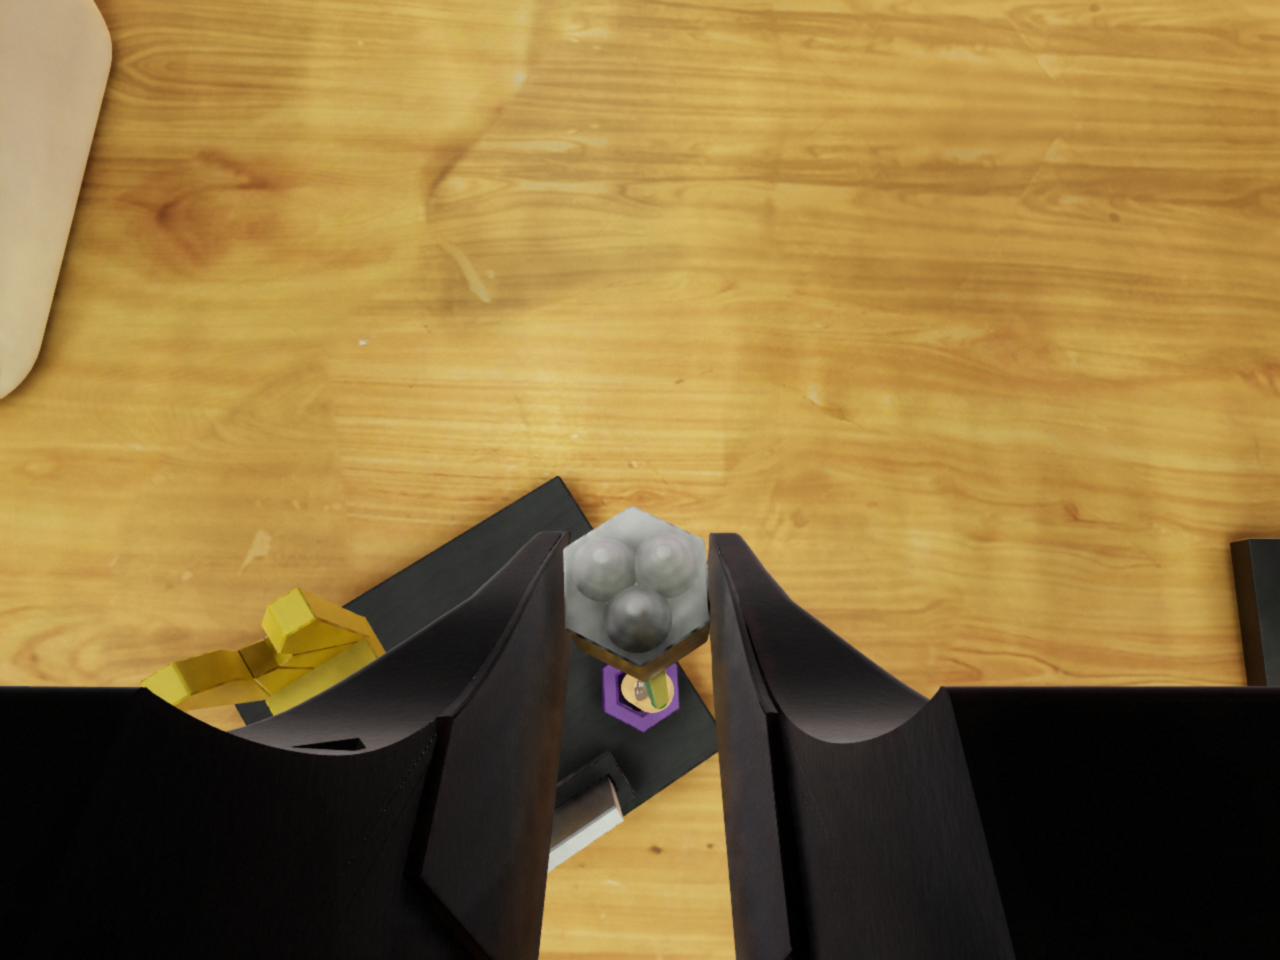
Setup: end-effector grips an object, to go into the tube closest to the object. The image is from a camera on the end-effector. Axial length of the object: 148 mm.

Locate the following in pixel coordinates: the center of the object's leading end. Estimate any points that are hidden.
[659, 701]
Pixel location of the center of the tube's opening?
[652, 690]
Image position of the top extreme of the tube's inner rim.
[652, 672]
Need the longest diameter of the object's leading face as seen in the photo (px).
16 px
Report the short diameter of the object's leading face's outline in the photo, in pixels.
16 px
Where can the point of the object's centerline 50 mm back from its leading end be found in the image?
[654, 676]
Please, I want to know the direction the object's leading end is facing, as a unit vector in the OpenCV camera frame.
[0.04, 0.33, 0.94]
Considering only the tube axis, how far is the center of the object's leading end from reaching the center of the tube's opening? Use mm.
Unclear when looking along the axis: about 14 to 44 mm. A side view would help.
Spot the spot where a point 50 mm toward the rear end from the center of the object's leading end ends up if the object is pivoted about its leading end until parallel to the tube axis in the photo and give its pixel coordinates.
[678, 707]
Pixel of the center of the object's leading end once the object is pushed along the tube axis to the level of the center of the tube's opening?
[653, 699]
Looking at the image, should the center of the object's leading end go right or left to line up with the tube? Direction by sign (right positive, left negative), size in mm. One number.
0
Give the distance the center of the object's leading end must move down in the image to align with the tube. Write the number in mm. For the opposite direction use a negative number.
-3
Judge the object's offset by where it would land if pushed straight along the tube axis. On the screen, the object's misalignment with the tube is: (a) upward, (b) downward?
(b) downward
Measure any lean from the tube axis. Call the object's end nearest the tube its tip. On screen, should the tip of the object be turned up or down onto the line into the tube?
up
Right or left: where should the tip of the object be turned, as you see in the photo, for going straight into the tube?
left
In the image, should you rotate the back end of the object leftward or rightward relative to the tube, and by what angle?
Rightward, 6°
